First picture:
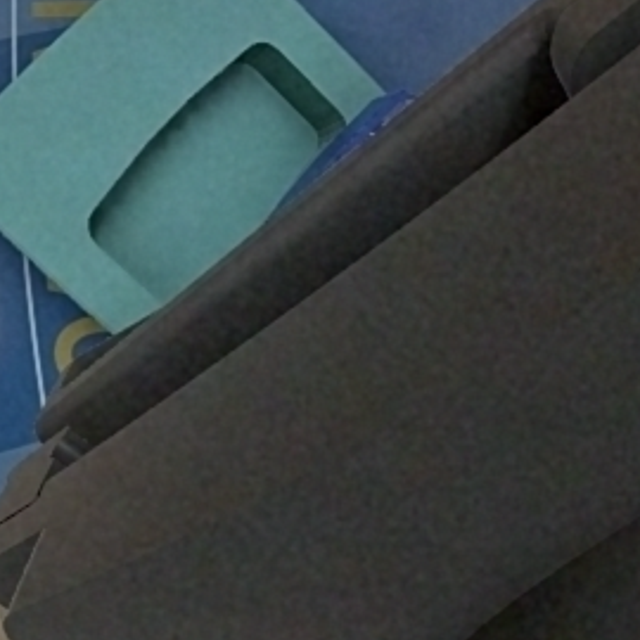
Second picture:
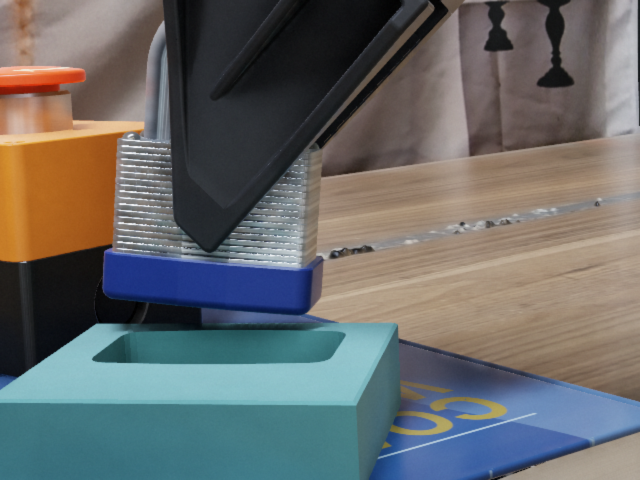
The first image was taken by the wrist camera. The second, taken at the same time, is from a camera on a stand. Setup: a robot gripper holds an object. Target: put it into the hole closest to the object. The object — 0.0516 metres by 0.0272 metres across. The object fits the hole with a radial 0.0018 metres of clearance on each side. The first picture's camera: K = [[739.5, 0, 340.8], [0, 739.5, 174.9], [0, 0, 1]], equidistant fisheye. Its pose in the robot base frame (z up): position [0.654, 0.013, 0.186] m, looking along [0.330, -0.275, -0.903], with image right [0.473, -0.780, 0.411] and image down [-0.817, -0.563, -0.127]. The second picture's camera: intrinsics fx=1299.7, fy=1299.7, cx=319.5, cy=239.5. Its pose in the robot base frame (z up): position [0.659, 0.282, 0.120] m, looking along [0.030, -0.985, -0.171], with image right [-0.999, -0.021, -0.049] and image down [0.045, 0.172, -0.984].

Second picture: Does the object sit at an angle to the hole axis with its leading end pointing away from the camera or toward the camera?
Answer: Toward

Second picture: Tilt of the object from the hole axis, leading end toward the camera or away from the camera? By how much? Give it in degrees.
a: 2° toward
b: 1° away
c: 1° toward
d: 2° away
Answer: a

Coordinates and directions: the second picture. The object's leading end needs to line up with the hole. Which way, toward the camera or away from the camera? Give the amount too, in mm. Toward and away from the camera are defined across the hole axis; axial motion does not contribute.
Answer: Toward, 25.1 mm

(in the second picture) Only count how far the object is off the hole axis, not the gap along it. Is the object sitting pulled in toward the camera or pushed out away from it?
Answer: Pushed out away from the camera, 25.1 mm.

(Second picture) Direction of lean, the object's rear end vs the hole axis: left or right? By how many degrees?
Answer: Right, 7°

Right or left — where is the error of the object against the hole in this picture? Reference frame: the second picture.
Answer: Left

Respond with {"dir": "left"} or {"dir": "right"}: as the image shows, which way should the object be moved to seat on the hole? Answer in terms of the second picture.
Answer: {"dir": "right"}
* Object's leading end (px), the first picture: (342, 223)
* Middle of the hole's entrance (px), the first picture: (224, 173)
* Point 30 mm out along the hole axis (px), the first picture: (273, 149)
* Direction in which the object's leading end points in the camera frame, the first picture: [-0.39, 0.01, 0.92]
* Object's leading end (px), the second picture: (213, 300)
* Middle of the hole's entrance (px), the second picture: (221, 346)
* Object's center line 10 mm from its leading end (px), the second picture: (215, 260)
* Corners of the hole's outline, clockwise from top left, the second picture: (83, 364), (128, 330), (349, 329), (327, 364)
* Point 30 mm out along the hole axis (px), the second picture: (212, 217)
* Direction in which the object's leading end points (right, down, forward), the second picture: [-0.06, 0.99, 0.13]
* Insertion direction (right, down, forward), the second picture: [0.05, 0.98, 0.17]
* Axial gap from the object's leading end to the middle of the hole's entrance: 5.4 mm
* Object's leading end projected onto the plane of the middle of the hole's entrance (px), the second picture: (214, 321)
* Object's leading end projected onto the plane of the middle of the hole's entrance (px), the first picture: (332, 224)

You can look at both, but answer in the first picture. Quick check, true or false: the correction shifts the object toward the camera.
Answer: True

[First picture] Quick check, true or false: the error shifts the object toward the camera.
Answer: False
